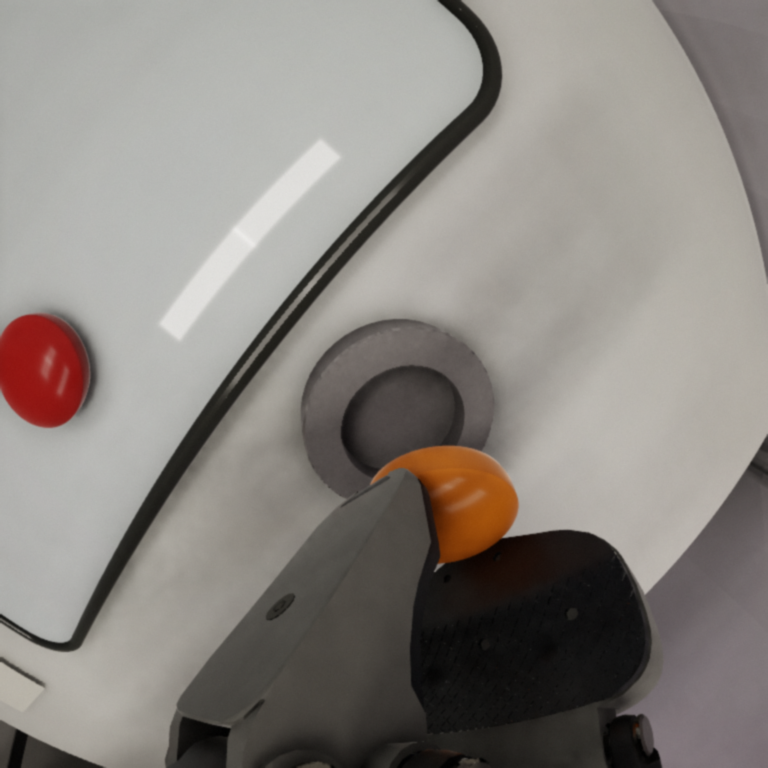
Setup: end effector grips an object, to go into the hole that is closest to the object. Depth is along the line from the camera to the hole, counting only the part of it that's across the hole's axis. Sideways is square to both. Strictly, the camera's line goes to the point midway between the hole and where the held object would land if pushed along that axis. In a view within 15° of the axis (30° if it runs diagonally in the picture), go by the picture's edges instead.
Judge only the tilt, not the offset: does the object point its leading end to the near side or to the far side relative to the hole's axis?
near side
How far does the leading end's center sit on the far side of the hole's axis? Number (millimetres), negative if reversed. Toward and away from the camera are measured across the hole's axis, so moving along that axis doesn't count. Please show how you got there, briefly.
Leading end at (438, 496), hole at (405, 427)
Gap along the axis ≈ 28.5 mm
Pushed straight in, it lands at (398, 433)
Its miss has a component of 1.4 px to the far side
Scale that way ≈ 3.25 px/mm
Offset = 1.4 / 3.25 = 0.4 mm
Answer: 0.4
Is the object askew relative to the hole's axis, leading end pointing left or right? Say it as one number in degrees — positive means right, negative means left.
19
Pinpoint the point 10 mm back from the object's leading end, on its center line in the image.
(443, 537)
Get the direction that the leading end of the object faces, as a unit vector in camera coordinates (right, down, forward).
[-0.01, -0.57, 0.82]
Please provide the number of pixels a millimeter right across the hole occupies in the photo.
3.8
